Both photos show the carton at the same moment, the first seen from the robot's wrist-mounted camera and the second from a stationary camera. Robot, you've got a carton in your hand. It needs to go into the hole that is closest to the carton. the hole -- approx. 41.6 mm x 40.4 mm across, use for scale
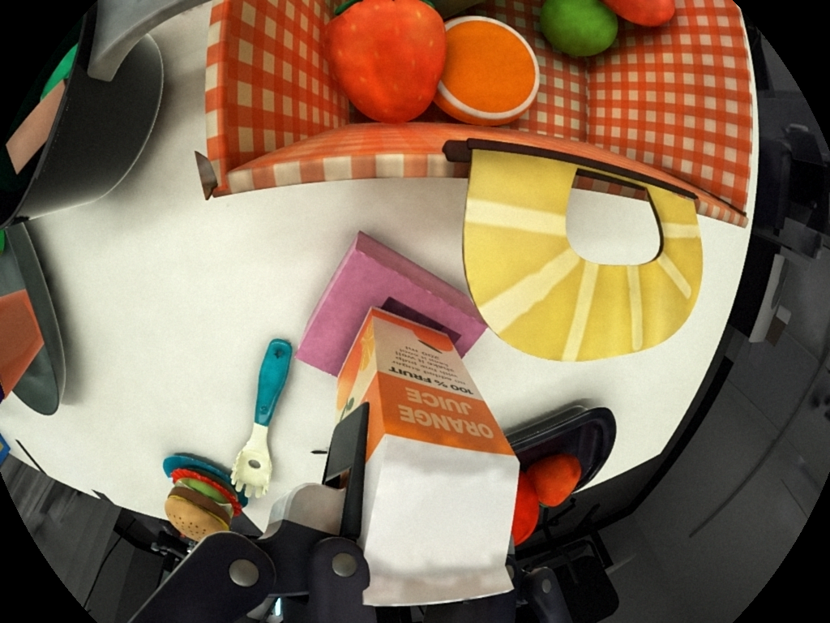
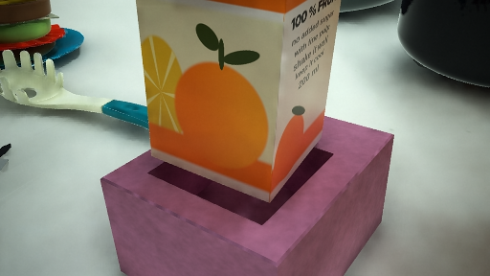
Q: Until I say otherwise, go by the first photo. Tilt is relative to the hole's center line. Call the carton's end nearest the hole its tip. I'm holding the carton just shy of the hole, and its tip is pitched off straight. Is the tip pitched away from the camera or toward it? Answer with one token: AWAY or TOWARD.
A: AWAY
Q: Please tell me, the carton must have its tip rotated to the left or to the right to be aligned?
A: To the right.
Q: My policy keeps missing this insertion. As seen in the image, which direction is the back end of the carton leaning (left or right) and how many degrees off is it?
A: Right, 3 degrees
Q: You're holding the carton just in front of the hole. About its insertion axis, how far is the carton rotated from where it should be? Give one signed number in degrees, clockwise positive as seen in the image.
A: -7°
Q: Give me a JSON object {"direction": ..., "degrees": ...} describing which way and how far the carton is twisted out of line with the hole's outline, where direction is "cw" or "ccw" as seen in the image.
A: {"direction": "ccw", "degrees": 7}
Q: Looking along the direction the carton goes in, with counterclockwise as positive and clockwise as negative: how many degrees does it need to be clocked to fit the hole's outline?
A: -7°
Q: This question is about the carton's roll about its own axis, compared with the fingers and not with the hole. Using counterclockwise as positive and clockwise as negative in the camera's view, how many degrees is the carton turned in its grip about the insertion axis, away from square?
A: +9°
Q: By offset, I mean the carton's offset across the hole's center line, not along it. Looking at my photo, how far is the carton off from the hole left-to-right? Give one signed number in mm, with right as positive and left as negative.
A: -5.0 mm
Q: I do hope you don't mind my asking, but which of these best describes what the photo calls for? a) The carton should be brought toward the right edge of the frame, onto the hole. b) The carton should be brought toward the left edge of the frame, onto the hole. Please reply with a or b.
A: a
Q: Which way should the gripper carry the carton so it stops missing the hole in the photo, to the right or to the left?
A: It should carry it to the right.
